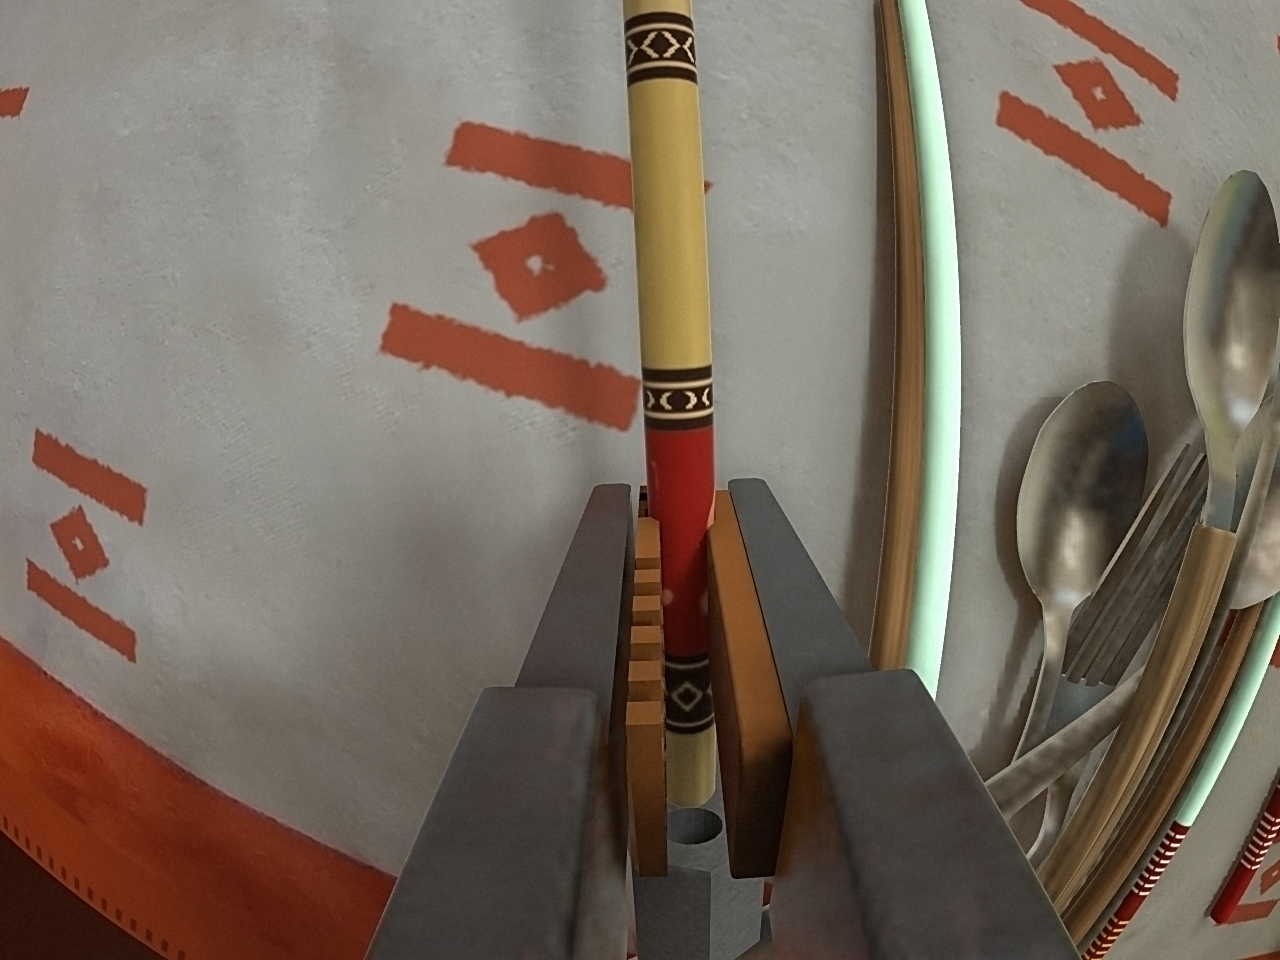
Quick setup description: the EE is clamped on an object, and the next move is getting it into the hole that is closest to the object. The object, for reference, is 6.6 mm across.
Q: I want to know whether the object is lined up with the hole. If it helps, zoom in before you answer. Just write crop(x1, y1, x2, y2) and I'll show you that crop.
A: crop(480, 570, 870, 960)
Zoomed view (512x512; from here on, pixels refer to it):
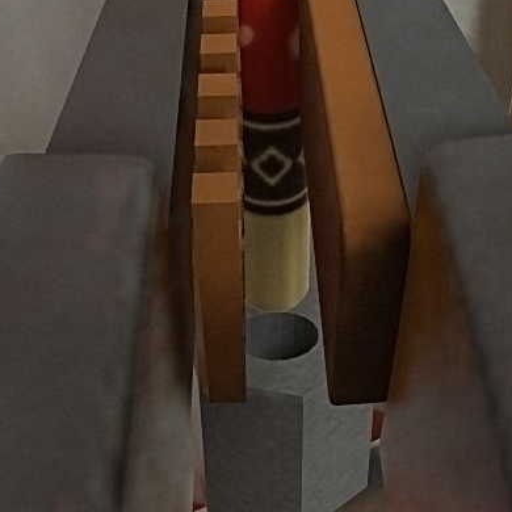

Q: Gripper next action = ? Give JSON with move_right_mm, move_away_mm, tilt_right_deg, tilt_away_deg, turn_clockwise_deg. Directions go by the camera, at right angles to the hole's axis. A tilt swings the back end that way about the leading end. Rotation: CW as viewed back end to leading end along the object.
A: {"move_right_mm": 0.3, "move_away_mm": 3.2, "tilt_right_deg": 0, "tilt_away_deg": 11, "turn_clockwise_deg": 0}
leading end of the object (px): [273, 292]
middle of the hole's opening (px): [277, 335]
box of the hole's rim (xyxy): [235, 312, 318, 360]
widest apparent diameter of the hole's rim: 83 px
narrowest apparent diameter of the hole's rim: 48 px
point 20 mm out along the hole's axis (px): [274, 165]

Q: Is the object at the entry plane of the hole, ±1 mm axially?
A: no
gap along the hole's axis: 7.8 mm
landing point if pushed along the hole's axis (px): [274, 354]
